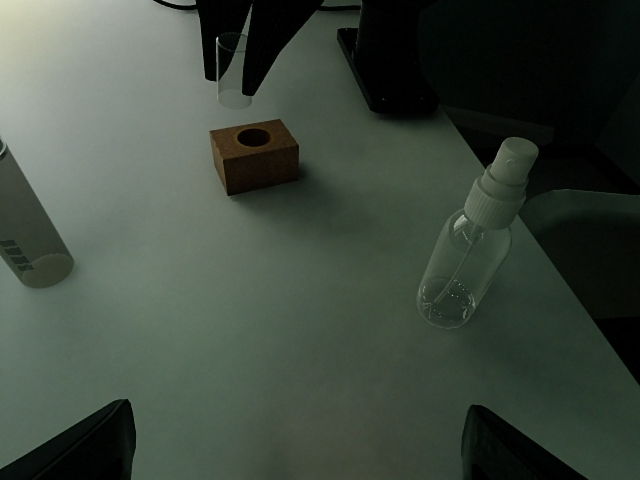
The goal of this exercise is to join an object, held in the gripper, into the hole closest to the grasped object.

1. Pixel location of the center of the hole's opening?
[254, 137]
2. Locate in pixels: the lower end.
[234, 99]
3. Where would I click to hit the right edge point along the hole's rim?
[270, 136]
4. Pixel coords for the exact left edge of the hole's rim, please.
[237, 138]
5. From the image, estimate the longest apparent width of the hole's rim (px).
34 px
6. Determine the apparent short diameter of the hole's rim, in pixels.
18 px
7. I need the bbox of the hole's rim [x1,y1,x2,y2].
[237, 128, 270, 146]
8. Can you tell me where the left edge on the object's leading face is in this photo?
[217, 98]
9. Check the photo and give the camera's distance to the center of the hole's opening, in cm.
30.7 cm
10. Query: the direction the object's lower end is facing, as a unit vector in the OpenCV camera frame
[-0.18, 0.60, 0.78]
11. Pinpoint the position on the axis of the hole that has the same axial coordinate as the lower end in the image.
[251, 103]
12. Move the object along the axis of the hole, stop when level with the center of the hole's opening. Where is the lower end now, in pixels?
[238, 133]
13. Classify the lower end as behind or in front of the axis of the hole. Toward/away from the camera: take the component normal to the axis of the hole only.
Behind
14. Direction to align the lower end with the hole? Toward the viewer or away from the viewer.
Toward
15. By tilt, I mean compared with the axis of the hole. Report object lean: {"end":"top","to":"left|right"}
{"end":"top","to":"right"}
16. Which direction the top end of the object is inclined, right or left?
It is inclined to the right.
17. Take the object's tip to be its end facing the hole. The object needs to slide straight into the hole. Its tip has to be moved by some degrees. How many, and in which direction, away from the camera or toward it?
7 degrees, toward the camera.
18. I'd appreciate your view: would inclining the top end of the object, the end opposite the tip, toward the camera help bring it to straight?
No
